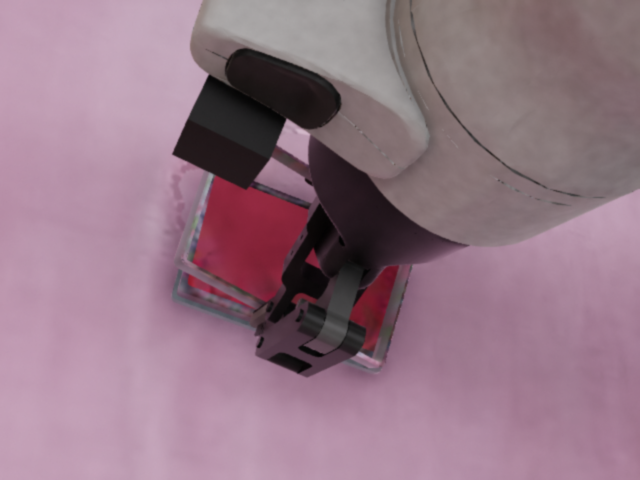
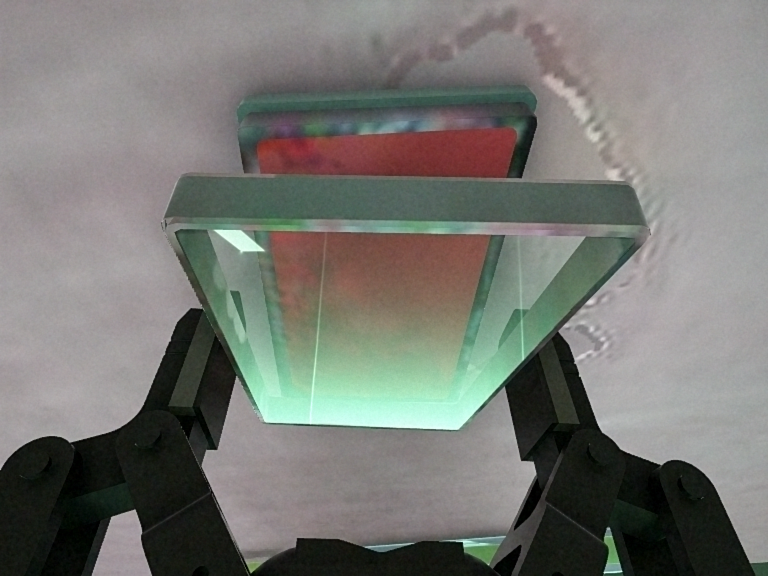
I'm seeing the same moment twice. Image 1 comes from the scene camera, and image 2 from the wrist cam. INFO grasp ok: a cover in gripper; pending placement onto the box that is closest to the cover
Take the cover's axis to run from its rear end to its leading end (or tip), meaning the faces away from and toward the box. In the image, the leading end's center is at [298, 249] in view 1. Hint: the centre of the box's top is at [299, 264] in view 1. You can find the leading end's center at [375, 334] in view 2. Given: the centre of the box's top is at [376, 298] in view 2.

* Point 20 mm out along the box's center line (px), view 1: [309, 253]
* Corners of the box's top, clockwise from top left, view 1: [214, 164], [415, 242], [386, 366], [167, 289]
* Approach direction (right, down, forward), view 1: [-0.30, 0.31, 0.90]
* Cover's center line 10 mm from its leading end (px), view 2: [375, 367]
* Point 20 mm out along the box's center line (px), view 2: [376, 344]
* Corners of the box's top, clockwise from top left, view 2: [223, 105], [541, 118], [458, 404], [281, 401]
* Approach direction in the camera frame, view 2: [-0.02, -0.67, 0.74]
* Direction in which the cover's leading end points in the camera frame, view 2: [0.01, -0.85, 0.53]
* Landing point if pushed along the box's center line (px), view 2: [375, 284]
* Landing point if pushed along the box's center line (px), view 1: [288, 261]
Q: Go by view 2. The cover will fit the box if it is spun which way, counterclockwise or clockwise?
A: counterclockwise
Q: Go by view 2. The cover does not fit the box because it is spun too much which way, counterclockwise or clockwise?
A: clockwise
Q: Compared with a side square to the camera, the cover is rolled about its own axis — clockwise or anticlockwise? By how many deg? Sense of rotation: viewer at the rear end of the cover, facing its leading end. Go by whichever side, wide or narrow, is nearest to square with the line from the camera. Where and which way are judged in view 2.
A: Clockwise, 4°
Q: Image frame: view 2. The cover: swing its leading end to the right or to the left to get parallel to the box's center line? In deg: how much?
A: Left, 2°
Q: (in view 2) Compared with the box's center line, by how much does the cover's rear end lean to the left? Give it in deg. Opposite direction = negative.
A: 2
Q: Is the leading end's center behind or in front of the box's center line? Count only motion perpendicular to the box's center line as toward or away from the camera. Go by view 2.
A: In front
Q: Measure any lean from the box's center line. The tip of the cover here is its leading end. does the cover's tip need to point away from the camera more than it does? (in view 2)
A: yes
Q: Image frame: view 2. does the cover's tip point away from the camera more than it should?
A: no
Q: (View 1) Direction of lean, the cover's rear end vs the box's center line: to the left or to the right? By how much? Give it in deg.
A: Right, 15°
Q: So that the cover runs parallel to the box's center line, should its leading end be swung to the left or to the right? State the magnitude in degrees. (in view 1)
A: Right, 15°
